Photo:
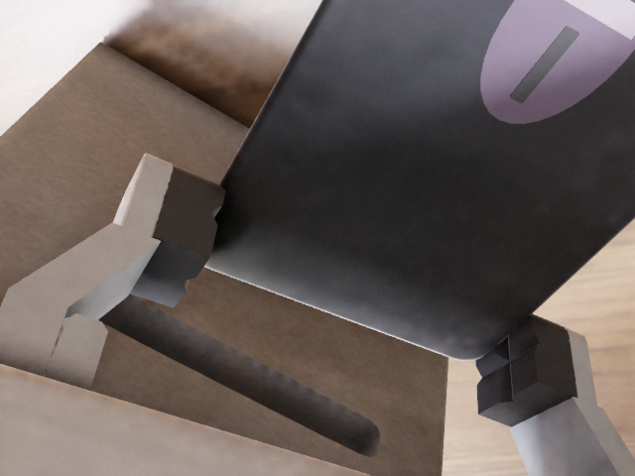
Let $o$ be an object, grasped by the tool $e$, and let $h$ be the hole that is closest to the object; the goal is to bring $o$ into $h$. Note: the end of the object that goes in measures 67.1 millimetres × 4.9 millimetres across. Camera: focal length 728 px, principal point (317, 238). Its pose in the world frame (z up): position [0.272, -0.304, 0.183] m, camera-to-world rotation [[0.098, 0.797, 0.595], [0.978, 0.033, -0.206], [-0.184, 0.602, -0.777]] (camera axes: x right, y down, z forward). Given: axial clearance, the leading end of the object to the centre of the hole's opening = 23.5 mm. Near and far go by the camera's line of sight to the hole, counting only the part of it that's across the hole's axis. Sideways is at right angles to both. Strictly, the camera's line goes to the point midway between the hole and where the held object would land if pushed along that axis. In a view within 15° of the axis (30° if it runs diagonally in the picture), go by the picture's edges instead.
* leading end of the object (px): (338, 312)
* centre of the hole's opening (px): (236, 370)
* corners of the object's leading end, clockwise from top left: (193, 251), (464, 352), (467, 367), (190, 266)
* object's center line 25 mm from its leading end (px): (405, 229)
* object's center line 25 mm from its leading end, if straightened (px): (407, 232)
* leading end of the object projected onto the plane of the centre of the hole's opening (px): (284, 373)
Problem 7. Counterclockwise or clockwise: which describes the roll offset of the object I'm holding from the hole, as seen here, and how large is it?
Counterclockwise, 11°.
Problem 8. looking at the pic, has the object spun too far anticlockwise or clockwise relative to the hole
anticlockwise
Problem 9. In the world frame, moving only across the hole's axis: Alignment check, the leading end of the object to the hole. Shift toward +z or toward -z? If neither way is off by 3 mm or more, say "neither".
+z
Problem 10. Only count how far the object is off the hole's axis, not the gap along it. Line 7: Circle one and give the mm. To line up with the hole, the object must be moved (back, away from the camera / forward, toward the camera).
Forward, toward the camera, 8.3 mm
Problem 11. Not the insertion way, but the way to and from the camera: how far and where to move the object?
8.3 mm closer to the camera
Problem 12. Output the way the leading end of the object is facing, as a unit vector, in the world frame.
[0.83, -0.56, 0.02]
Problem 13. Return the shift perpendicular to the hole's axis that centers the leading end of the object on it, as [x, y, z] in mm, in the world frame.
[-6.0, -8.6, 5.5]
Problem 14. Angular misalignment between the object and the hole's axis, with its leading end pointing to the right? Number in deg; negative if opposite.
1
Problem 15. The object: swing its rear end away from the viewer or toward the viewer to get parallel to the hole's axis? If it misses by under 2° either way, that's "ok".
ok
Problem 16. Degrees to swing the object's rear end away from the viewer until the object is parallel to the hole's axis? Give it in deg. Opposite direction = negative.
-1
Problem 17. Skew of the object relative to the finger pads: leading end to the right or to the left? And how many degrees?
0°
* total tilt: 2°
